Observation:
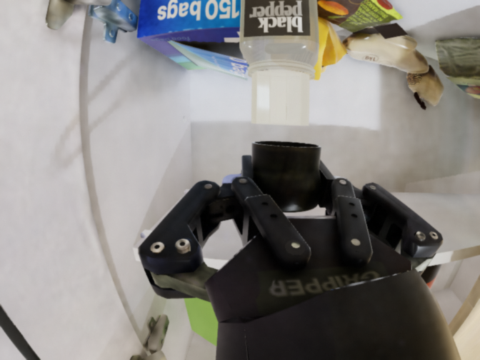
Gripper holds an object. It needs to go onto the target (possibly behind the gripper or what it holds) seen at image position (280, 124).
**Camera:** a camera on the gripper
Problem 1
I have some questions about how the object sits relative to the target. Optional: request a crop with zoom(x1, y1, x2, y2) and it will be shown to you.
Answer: zoom(220, 100, 350, 230)
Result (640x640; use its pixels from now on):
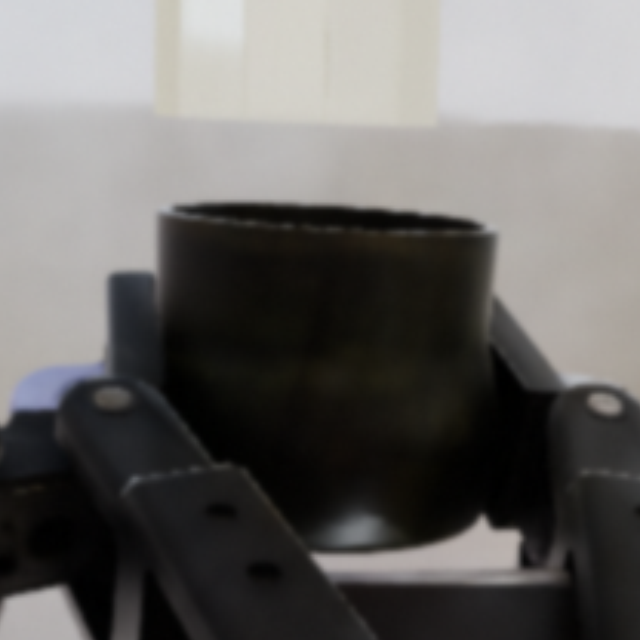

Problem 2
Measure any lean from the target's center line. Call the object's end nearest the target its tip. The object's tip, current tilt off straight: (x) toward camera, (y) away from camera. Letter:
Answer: y

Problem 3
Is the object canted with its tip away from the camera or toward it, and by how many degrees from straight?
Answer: Tip away from the camera, 2°
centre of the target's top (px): (297, 118)
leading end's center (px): (328, 214)
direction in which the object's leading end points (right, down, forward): [0.01, -0.97, -0.24]
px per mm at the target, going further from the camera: 0.2
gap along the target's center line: 12.4 mm
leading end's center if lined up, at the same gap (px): (294, 201)
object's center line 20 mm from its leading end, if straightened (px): (321, 357)
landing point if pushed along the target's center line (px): (331, 123)
